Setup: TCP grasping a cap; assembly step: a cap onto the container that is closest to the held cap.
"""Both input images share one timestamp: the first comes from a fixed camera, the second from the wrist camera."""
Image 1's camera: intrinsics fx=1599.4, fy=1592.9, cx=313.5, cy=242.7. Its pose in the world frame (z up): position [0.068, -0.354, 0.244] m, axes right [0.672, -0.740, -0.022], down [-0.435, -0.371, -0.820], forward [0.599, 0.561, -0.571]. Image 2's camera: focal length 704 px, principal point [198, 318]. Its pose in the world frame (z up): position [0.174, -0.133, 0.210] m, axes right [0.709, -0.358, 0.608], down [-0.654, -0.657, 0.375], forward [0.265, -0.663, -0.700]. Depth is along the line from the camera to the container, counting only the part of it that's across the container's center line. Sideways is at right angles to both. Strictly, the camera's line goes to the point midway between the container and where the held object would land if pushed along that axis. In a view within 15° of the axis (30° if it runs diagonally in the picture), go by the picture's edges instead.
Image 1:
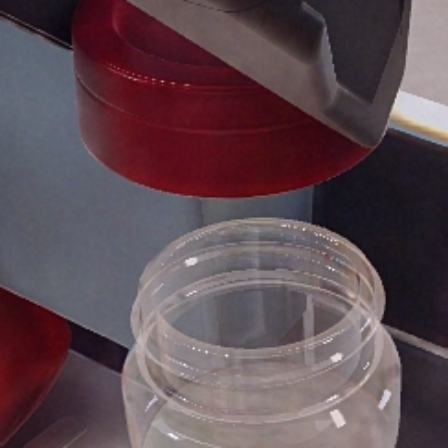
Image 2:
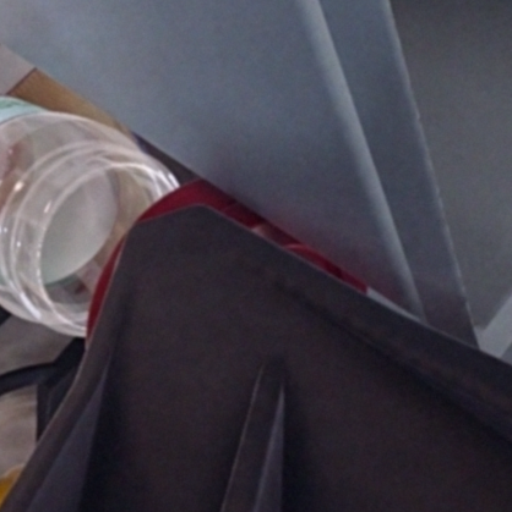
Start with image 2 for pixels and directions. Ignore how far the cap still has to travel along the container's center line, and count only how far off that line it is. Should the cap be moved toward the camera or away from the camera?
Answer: away from the camera

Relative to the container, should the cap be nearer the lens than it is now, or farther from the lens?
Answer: Farther

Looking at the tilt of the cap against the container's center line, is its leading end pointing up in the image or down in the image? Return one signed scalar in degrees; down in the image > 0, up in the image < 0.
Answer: 0

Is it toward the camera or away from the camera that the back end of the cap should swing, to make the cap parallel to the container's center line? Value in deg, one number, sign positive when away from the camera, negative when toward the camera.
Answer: -1
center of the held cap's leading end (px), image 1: [234, 115]
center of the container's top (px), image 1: [256, 282]
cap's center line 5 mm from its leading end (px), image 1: [233, 84]
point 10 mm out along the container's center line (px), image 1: [253, 229]
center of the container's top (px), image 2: [116, 251]
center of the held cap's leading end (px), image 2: [202, 307]
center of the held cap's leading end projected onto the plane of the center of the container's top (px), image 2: [108, 251]
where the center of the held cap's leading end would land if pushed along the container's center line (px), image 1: [244, 282]
